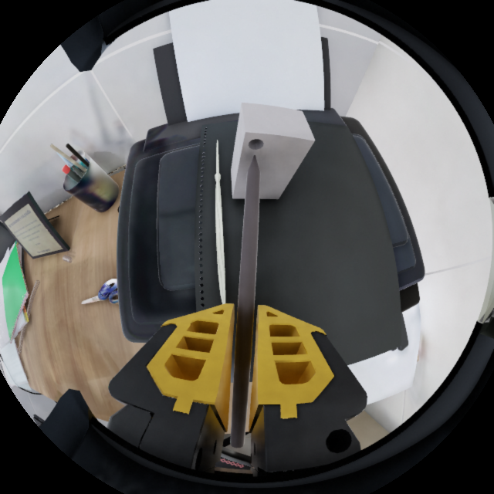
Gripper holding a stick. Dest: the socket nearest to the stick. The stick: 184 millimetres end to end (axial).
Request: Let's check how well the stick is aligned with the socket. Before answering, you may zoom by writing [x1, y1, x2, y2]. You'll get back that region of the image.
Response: [200, 110, 300, 210]
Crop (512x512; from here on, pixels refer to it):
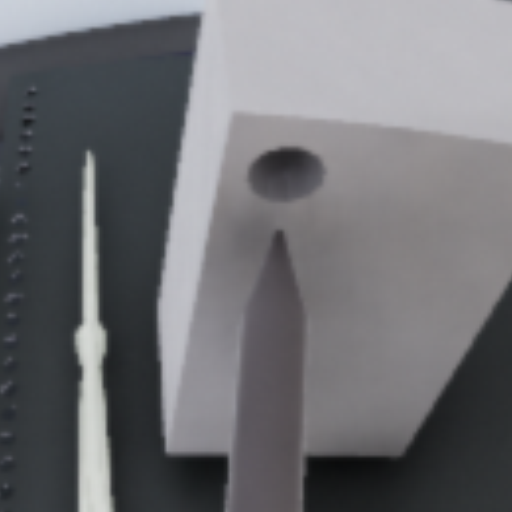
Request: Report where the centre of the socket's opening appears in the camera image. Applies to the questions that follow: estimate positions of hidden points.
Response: [286, 175]
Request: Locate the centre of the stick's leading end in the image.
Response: [279, 230]
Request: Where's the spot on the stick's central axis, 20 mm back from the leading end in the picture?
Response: [272, 353]
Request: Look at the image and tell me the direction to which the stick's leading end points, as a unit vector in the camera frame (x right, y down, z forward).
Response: [0.06, -0.97, 0.25]
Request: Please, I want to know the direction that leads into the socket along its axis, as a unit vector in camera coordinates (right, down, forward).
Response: [-0.08, -0.97, 0.25]
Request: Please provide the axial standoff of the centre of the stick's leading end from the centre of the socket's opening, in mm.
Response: 1.6
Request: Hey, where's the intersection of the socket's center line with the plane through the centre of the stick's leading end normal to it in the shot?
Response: [287, 184]
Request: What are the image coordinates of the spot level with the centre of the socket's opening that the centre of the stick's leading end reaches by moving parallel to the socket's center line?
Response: [278, 221]
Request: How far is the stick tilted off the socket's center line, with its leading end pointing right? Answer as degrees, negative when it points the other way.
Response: 8
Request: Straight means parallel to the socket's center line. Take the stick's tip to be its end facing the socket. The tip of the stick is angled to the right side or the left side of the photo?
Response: It is angled to the right side.
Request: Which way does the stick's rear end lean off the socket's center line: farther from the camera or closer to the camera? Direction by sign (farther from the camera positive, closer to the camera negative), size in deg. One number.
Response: -1
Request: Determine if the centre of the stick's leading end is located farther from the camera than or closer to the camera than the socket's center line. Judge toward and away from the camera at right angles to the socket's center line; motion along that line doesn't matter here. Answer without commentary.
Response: Farther
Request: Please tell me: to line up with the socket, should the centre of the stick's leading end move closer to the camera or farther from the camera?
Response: Closer
